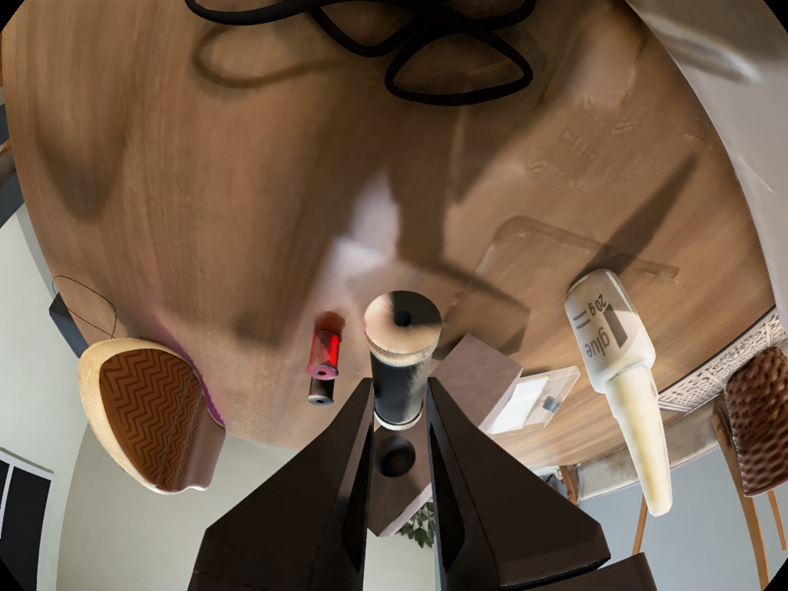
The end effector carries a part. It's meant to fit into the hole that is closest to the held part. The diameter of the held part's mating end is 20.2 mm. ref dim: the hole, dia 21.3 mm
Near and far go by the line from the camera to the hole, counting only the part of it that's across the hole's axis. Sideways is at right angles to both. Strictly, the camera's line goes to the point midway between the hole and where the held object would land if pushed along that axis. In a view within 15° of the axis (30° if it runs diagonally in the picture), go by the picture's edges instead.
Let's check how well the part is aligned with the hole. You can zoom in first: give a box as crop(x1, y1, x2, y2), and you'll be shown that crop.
crop(270, 320, 490, 540)
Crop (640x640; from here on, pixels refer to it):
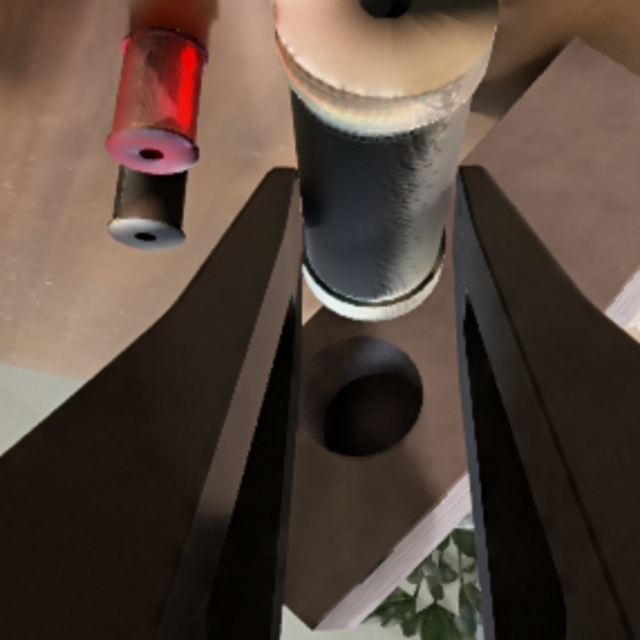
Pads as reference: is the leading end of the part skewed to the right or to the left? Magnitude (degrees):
left, 1.3°
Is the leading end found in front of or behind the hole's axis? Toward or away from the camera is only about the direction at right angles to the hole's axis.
behind
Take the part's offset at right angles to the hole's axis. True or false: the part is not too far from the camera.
False
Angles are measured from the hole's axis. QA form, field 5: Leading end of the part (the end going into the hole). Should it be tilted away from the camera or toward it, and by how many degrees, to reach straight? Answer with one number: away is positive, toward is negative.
-3.7°
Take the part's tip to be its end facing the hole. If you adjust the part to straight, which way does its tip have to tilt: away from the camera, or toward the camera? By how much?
Toward the camera, 3.7 degrees
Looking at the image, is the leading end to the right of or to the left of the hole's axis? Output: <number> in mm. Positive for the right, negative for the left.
11.2
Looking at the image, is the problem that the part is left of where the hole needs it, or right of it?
It's right of it.
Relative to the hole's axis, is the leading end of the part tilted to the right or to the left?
left
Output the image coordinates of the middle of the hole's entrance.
x=359, y=395
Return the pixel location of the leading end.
x=372, y=256
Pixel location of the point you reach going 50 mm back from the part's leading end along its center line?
x=382, y=69
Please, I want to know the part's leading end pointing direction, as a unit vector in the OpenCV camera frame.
[-0.01, 0.66, 0.75]
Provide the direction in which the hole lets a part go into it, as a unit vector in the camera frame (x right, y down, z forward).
[0.14, 0.66, 0.74]
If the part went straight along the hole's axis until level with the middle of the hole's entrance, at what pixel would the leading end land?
x=394, y=317
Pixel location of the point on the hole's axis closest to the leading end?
x=328, y=348
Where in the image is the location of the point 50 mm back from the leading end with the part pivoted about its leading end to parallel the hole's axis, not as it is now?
x=304, y=70
